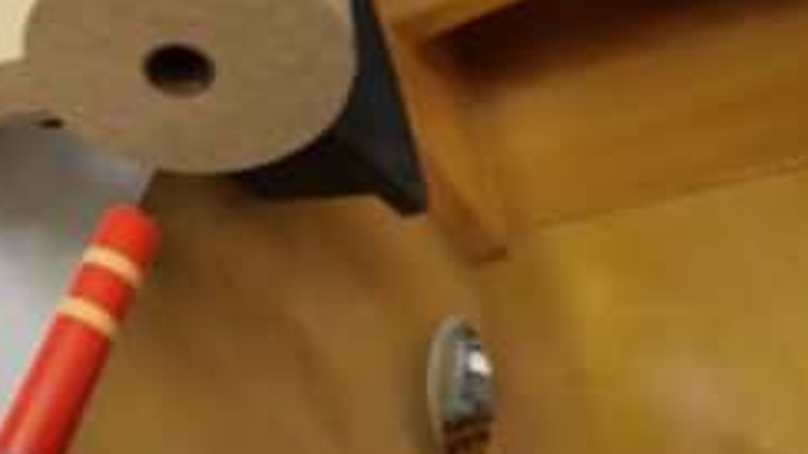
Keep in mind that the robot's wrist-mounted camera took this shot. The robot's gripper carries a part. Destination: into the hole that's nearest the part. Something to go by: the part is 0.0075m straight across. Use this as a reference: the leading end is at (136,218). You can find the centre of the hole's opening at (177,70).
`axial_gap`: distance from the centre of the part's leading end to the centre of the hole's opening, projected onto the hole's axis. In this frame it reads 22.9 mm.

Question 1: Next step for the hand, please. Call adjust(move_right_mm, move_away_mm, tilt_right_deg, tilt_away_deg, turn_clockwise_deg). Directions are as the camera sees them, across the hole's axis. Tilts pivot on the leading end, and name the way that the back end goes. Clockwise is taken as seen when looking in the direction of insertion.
adjust(2.6, -4.7, 14, -8, 0)
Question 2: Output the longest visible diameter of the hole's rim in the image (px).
65
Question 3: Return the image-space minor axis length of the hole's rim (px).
45
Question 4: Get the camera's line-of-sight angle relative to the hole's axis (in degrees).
44
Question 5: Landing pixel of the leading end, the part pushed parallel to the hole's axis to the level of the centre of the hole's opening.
(156,90)
